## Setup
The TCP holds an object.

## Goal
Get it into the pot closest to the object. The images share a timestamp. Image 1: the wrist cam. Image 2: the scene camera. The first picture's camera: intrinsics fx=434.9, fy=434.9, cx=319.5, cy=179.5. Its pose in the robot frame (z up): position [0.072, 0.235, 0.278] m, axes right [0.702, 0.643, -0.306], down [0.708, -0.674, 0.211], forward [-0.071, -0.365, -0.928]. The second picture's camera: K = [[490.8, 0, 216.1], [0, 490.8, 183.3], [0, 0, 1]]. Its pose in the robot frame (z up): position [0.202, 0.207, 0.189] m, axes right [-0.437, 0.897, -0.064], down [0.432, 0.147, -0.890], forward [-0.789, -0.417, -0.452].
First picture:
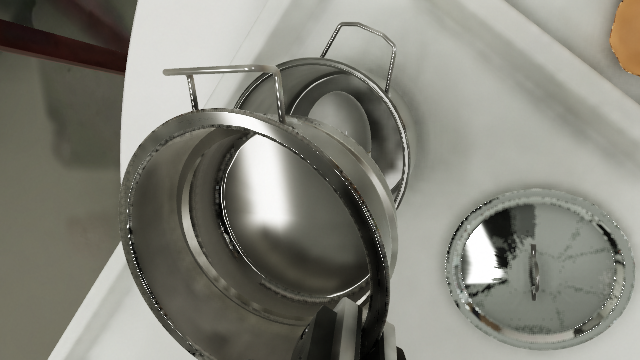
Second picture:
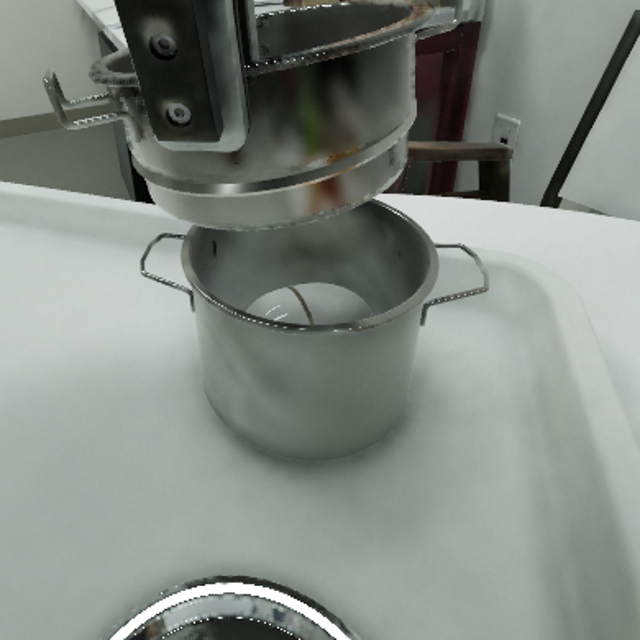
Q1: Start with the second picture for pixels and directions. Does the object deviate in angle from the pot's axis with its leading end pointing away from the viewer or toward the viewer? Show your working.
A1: If it were straight, the object would be seen about 64° from end-on
It's seen about 67° from end-on
Its rear end leans 67 - 64 = 3° away from the viewer, so its leading end points toward the viewer
Answer: toward

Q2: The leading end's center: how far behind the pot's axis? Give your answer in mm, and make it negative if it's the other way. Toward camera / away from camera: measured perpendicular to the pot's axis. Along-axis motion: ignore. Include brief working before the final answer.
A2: The second picture: leading end at (274, 171), pot at (304, 242)
The first picture: leading end at (300, 213), pot at (310, 159)
Let g be the gap along the axis, d the offset away from the second picture's camera, and s the offset to the right in the second picture
s ≈ -10.8 mm
In the second picture it looks 23.1 mm out along the axis: 0.83 g + 0.56 d + 0.02 s = 23.1
In the first picture it looks 17.8 mm across the axis (down is positive): -0.8 d - 0.6 s = 17.8
Solving: g = 37.6 mm, d = -14.2 mm
Answer: -14.2

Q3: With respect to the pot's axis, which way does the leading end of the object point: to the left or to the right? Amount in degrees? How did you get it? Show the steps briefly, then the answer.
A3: Leading end at (274, 171)
30 mm back along its center line: (260, 82)
If it were straight, that would be at (273, 82)
The difference has a component of 12.7 px to the left
At about 3.28 px/mm, that's 12.7 / 3.28 = 3.9 mm
Its rear end leans asin(3.9 / 30) = 7° that way, so its leading end points to the right
Answer: right, 7°
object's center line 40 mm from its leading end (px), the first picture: (248, 258)
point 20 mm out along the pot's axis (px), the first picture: (295, 167)
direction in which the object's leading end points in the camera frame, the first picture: [0.38, -0.30, 0.87]
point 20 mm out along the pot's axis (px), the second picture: (305, 197)
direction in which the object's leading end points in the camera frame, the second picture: [0.19, 0.90, 0.40]
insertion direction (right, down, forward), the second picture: [0.06, 0.89, 0.45]
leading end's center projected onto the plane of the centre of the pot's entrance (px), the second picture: (275, 263)
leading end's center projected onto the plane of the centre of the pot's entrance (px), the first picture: (326, 192)

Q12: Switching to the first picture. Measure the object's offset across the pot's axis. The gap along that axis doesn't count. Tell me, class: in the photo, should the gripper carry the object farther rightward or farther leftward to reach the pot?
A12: It should carry it farther leftward.

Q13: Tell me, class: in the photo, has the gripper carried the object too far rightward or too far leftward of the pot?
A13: It has carried it too far rightward.
